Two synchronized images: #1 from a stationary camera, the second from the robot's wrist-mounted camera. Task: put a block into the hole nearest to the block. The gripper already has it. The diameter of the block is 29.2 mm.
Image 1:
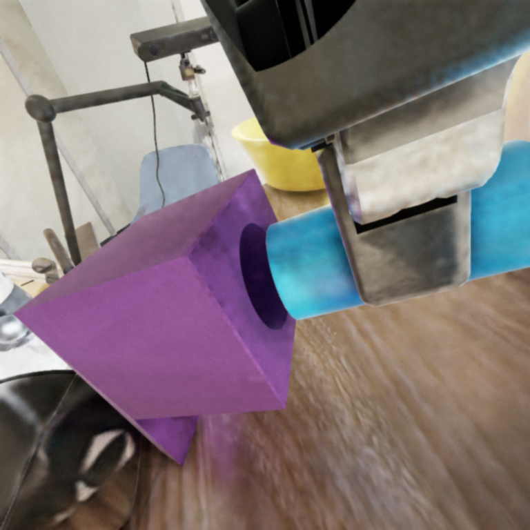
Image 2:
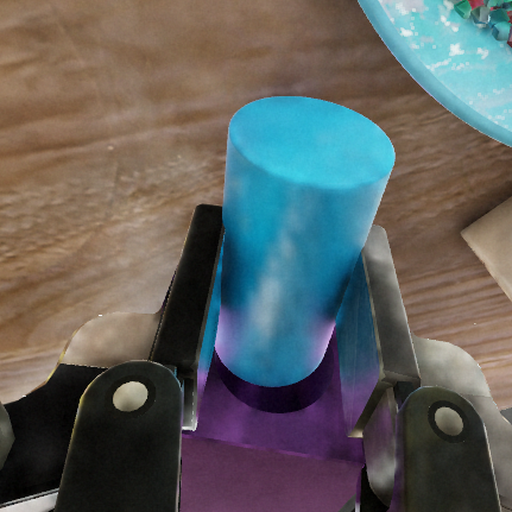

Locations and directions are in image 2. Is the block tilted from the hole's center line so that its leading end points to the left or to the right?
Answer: Right
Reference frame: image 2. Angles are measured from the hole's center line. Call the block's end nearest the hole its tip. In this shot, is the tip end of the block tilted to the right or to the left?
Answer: It's tilted to the right.
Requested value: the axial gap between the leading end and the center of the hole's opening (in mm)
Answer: 4.5 mm
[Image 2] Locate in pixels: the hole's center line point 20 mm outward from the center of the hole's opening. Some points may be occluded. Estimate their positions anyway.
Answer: [292, 307]
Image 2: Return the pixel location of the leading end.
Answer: [270, 335]
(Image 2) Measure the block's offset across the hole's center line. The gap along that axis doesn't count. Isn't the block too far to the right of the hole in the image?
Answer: No
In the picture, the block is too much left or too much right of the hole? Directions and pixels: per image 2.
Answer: Too much left
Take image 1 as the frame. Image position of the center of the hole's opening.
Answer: [267, 275]
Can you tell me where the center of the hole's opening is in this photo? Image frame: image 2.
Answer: [276, 353]
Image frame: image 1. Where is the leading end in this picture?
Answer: [285, 271]
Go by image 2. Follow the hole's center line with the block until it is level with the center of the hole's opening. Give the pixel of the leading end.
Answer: [267, 344]
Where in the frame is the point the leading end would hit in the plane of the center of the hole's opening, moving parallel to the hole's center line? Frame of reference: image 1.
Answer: [271, 275]
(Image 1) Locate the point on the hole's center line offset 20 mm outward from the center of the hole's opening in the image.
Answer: [334, 257]
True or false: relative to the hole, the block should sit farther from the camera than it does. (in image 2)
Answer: False
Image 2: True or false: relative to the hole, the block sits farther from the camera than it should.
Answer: True
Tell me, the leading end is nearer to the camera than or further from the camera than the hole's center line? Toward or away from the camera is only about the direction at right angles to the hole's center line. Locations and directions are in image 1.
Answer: Further
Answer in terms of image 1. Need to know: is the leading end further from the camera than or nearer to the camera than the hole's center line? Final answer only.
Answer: Further
